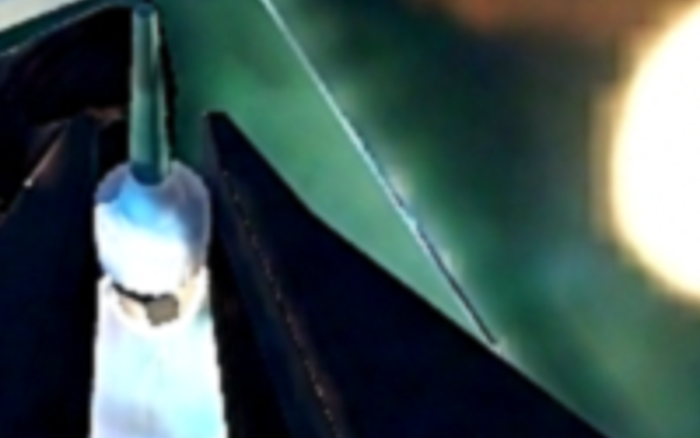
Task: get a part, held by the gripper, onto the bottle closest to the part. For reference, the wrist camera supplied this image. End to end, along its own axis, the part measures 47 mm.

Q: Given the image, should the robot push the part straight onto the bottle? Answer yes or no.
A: No. Tilt the part's upper end 8° left and 3° away from the camera, pivoting on its lower end. Shift the part 1.7 mm left. Then guide it straight on.
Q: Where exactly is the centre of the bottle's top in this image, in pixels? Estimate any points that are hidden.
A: x=147, y=263
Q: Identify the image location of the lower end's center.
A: x=153, y=242
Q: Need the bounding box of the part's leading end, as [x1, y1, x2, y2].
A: [95, 192, 210, 297]
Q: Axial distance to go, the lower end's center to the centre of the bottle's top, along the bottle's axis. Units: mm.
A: 5.6 mm
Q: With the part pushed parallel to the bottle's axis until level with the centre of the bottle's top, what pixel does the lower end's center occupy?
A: x=159, y=261
